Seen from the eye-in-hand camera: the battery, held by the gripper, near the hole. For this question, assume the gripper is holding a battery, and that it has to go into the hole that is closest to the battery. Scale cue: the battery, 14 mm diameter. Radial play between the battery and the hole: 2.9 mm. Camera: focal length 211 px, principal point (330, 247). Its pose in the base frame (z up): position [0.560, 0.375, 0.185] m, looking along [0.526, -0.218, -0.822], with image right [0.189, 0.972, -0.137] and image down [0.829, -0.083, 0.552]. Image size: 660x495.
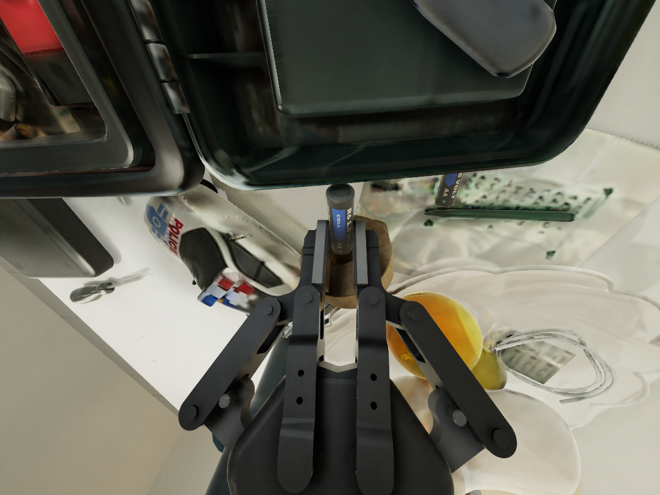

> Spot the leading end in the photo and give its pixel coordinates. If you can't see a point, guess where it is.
(342, 247)
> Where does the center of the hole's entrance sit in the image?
(342, 251)
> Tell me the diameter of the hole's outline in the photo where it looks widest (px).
29
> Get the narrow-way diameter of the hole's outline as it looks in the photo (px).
24
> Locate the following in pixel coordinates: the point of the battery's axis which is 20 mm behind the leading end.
(341, 228)
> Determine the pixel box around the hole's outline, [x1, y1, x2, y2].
[329, 238, 357, 264]
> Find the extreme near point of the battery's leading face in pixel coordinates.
(345, 255)
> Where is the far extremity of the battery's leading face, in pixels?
(338, 239)
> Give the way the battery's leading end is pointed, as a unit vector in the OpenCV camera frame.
[0.07, 0.54, 0.84]
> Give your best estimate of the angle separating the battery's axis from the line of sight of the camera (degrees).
33
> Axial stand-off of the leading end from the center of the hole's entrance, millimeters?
1.5 mm
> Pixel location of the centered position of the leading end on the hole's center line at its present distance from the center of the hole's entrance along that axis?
(342, 250)
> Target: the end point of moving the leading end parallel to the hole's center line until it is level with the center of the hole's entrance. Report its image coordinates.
(342, 248)
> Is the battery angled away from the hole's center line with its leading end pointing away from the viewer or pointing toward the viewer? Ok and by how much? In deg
5 deg away
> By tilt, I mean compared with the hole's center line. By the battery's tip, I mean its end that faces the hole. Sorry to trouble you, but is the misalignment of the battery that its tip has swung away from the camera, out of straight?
Yes
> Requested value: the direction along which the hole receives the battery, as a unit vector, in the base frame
[0.91, 0.07, -0.41]
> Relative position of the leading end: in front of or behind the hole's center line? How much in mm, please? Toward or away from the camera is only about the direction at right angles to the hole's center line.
2.2 mm behind
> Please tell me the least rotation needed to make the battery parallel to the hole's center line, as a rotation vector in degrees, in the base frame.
[5, 0, 12]
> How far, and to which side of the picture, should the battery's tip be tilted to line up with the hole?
12° to the right
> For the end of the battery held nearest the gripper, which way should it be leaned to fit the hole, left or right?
left
